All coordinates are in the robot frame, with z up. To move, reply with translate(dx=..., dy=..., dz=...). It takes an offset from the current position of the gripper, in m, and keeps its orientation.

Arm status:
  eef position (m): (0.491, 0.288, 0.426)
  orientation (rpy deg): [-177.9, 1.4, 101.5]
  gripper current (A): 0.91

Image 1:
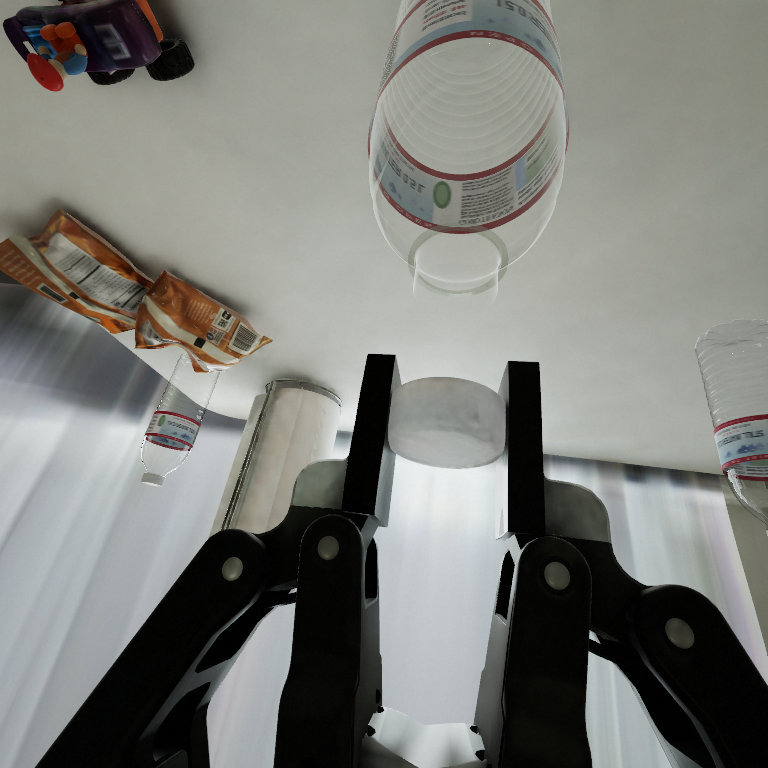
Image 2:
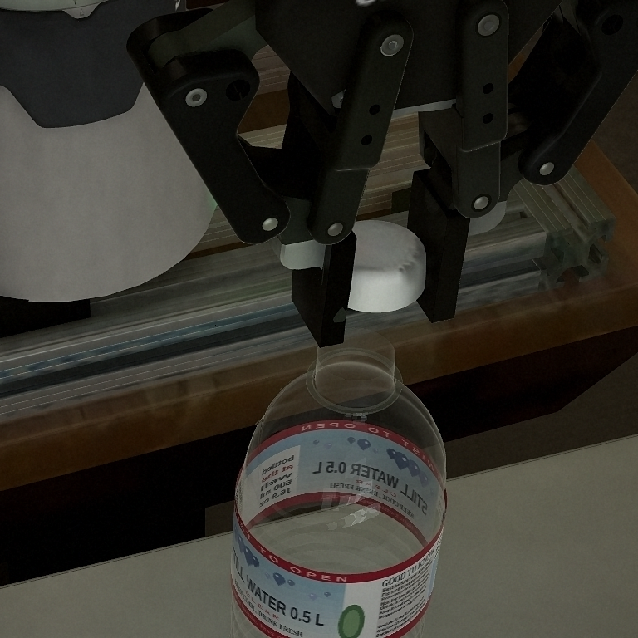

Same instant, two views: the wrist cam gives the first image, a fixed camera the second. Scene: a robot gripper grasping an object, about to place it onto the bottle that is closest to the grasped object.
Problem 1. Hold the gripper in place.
translate(dx=0.000, dy=0.000, dz=0.000)

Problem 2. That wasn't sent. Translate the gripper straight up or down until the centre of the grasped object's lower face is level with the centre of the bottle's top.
translate(dx=0.000, dy=0.000, dz=-0.031)
